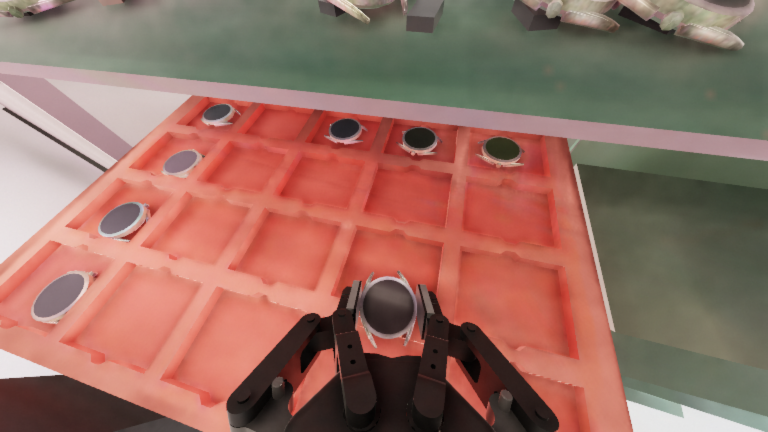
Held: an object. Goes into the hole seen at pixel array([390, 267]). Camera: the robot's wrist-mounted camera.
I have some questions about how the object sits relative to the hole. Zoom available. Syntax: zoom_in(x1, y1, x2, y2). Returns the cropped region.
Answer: zoom_in(210, 72, 570, 432)
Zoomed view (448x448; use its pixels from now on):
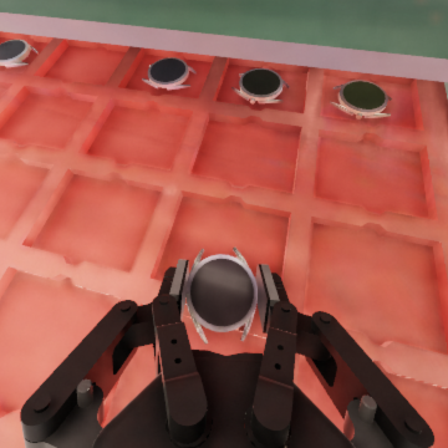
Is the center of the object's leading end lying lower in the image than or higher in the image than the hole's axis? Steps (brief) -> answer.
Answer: Bottom at (221, 292), hole at (224, 243)
Gap along the axis ≈ 5.2 mm
Pushed straight in, it lands at (221, 293)
Its miss has a component of 50.1 px toward the bottom of the picture
Scale that way ≈ 1.43 px/mm
Offset = 50.1 / 1.43 = 35.0 mm
Final answer: Lower
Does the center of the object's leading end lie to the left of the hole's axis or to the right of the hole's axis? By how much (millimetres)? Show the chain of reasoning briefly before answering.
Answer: Bottom at (221, 292), hole at (224, 243)
Gap along the axis ≈ 5.2 mm
Pushed straight in, it lands at (221, 293)
Its miss has a component of 3.3 px to the left
Scale that way ≈ 1.4 px/mm
Offset = 3.3 / 1.4 = 2.4 mm
Final answer: Left, 2.4 mm
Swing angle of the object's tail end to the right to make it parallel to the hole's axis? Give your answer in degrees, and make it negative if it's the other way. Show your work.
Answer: Bottom at (221, 292)
10 mm back along its center line: (222, 290)
If it were straight, that would be at (220, 289)
The difference has a component of 1.5 px to the right
At about 1.58 px/mm, that's 1.5 / 1.58 = 0.9 mm
Its tail end leans asin(0.9 / 10) = 5° that way, so its bottom points to the left
Final answer: -5
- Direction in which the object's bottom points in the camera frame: [-0.05, 0.45, 0.89]
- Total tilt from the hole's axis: 7°
